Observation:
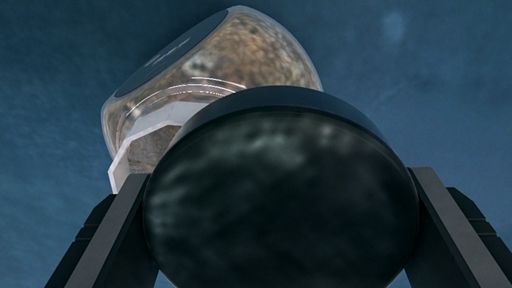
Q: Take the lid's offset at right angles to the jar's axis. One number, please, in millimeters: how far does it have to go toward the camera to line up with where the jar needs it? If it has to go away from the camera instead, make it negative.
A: -16 mm
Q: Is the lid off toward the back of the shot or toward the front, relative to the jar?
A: Toward the front
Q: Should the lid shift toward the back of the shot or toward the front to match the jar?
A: Toward the back
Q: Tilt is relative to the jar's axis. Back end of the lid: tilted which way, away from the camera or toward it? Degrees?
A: Toward the camera, 7°
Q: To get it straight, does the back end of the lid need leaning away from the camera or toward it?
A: Away from the camera
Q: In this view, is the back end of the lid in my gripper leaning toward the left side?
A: Yes
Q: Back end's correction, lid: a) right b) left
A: a
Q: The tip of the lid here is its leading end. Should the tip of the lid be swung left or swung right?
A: It should be swung left.
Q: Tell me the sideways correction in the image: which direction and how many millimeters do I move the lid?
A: Left, 24 mm
